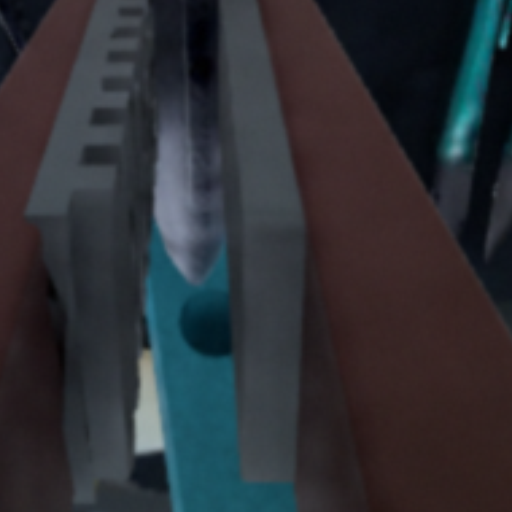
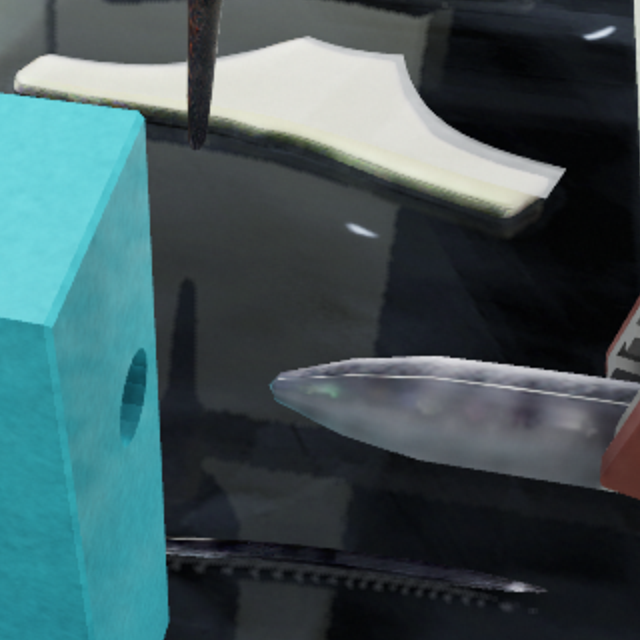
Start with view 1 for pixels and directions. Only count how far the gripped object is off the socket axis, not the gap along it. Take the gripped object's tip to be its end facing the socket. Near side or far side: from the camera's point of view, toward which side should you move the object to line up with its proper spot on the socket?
Far side
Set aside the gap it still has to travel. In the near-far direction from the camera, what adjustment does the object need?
Move it farther from the camera.
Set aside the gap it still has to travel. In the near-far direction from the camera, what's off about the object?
It's too near the camera.
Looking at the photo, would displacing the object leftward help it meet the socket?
No
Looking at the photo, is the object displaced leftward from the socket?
Yes
